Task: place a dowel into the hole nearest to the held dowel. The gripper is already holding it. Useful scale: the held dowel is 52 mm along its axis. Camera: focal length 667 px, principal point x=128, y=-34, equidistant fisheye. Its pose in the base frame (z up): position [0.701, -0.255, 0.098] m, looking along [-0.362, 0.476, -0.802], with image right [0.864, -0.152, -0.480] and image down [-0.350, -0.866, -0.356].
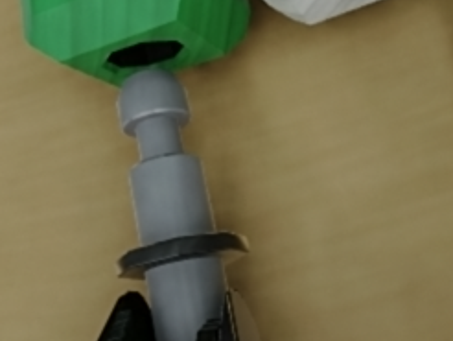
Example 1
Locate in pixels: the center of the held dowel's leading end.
x=148, y=79
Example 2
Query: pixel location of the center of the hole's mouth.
x=145, y=57
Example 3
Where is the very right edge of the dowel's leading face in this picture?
x=178, y=74
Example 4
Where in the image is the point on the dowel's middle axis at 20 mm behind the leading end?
x=173, y=214
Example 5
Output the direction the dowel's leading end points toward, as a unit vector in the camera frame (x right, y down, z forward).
[-0.15, -0.81, 0.57]
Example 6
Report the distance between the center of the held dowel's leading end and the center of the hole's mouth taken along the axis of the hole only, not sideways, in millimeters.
3.4 mm
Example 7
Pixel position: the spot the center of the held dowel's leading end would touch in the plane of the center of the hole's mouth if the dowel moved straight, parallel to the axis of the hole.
x=144, y=57
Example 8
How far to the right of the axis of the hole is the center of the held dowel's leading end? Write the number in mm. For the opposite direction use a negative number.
-0.1
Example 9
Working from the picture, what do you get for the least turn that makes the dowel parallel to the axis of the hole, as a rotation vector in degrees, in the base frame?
[7, 0, -3]
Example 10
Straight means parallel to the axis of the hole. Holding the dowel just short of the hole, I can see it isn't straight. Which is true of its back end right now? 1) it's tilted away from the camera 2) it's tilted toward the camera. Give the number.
2
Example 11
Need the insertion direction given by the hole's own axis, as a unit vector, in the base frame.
[0.00, 1.00, 0.03]
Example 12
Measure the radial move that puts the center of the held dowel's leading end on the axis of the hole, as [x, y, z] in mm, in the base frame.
[0.2, 0.0, 0.1]
